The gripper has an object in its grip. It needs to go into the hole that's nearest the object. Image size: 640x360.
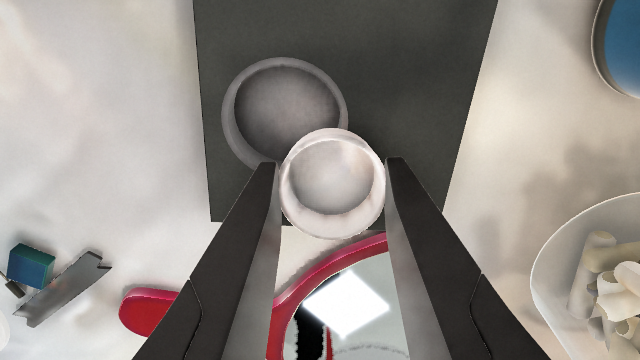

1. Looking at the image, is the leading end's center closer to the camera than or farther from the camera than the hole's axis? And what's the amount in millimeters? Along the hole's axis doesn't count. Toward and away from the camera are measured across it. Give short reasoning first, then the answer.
Leading end at [331, 174], hole at [285, 123]
Gap along the axis ≈ 6.9 mm
Pushed straight in, it lands at [330, 164]
Its miss has a component of 38.3 px farther from the camera
Scale that way ≈ 3.12 px/mm
Offset = 38.3 / 3.12 = 12.3 mm
Final answer: Farther, 12.3 mm
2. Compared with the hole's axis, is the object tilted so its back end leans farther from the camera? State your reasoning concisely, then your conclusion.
If it were straight, the object would be seen about 27° from end-on
It's seen about 17° from end-on
Its back end leans 27 - 17 = 10° closer to the camera, so its leading end points farther from the camera
Final answer: No
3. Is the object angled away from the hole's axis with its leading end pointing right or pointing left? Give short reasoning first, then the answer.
Leading end at [331, 174]
10 mm back along its center line: [331, 184]
If it were straight, that would be at [332, 190]
The difference has a component of 1.3 px left
At about 3.76 px/mm, that's 1.3 / 3.76 = 0.3 mm
Its back end leans asin(0.3 / 10) = 2° that way, so its leading end points right
Final answer: Right
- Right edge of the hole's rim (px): [341, 126]
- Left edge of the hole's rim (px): [227, 119]
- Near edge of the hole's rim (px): [286, 64]
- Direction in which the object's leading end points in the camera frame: [0.01, -0.30, 0.95]
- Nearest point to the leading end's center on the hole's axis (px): [283, 131]
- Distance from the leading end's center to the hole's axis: 18.7 mm
